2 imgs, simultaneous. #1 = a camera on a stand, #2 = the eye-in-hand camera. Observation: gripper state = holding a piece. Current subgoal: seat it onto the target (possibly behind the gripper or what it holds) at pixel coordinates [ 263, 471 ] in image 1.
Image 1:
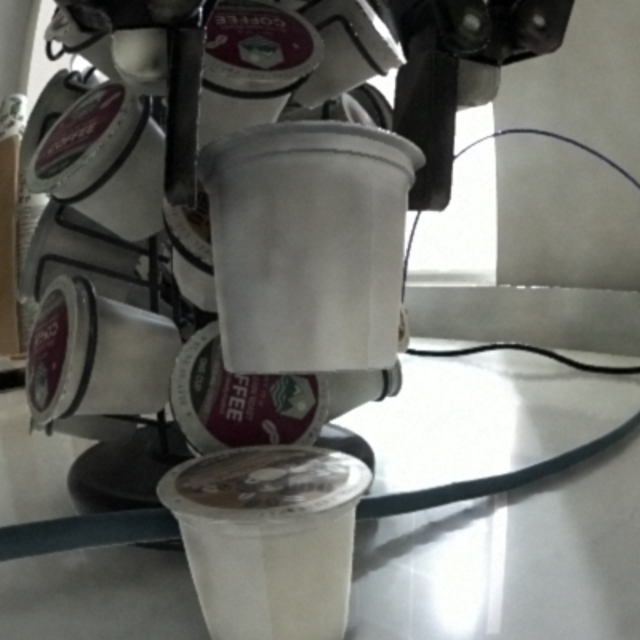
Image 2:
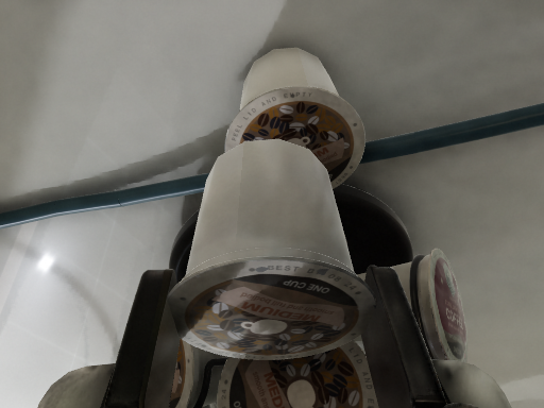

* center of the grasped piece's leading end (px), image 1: [311, 368]
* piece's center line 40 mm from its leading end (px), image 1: [308, 186]
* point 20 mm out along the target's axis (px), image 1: [258, 387]
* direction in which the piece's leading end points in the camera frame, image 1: [0.02, 0.99, 0.16]
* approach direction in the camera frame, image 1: [0.01, 0.97, 0.24]
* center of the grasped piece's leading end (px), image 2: [268, 183]
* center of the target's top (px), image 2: [295, 151]
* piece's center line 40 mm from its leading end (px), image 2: [270, 300]
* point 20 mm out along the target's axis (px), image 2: [300, 189]
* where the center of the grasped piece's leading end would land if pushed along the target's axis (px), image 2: [265, 137]
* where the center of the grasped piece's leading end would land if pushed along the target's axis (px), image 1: [315, 475]
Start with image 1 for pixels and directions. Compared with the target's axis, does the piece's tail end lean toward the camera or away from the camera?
away
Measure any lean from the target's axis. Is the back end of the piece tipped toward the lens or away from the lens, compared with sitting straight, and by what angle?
Away from the lens, 5°
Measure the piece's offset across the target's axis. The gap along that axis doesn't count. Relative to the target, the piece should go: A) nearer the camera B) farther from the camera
B
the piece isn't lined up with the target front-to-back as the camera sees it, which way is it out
forward, toward the camera
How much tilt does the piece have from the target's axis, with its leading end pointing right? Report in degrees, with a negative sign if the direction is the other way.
0
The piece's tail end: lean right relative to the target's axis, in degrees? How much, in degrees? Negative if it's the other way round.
0
